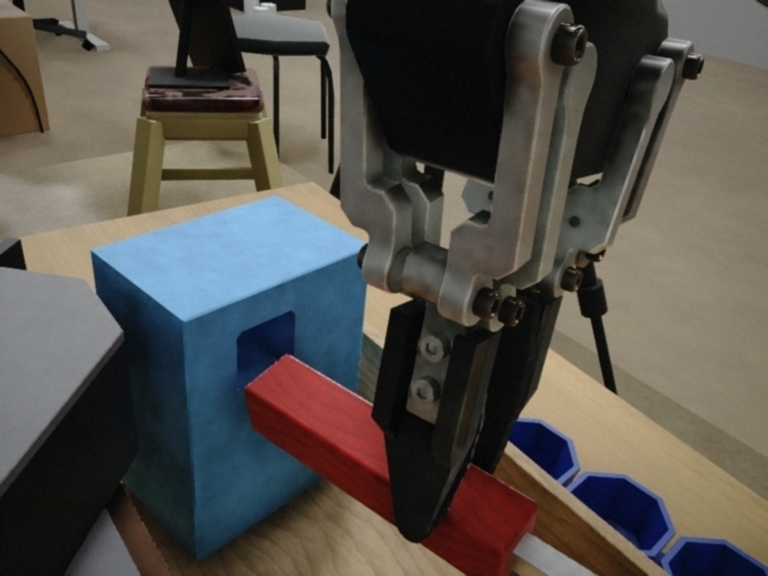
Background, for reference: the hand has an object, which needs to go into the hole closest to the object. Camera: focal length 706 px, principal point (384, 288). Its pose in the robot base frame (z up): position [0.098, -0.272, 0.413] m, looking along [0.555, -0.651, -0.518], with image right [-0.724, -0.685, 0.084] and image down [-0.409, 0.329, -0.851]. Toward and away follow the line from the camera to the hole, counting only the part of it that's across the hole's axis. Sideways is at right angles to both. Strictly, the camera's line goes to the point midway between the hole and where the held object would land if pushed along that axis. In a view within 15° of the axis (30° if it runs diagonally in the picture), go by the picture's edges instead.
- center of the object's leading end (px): (267, 389)
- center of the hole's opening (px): (266, 351)
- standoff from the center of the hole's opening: 7 mm
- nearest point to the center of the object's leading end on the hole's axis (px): (281, 361)
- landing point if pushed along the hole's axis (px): (253, 378)
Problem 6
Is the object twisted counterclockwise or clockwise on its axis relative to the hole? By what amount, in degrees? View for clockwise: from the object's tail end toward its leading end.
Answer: counterclockwise, 11°
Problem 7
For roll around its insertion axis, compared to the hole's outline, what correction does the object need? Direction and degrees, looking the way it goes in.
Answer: Clockwise 11°
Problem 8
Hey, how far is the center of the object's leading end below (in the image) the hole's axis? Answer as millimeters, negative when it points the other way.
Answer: 9
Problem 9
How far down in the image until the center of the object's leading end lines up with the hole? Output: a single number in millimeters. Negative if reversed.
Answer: -9
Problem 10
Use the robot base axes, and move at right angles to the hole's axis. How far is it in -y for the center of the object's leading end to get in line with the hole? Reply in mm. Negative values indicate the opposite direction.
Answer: 5
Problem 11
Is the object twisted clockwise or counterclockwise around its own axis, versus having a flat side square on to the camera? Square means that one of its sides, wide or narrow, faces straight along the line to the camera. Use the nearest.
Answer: clockwise
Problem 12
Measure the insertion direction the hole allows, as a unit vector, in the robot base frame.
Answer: [1.00, 0.00, 0.00]
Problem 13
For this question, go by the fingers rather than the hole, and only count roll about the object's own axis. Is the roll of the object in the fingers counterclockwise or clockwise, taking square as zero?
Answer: counterclockwise
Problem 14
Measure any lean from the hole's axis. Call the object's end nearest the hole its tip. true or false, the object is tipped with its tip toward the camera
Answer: true
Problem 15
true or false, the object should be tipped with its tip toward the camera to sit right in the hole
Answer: false
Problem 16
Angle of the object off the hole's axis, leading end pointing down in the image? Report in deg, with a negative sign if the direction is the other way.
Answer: 4
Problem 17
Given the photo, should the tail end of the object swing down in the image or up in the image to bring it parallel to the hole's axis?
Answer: down
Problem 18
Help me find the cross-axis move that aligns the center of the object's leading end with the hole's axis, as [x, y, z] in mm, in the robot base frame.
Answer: [0.0, -5.0, 7.6]
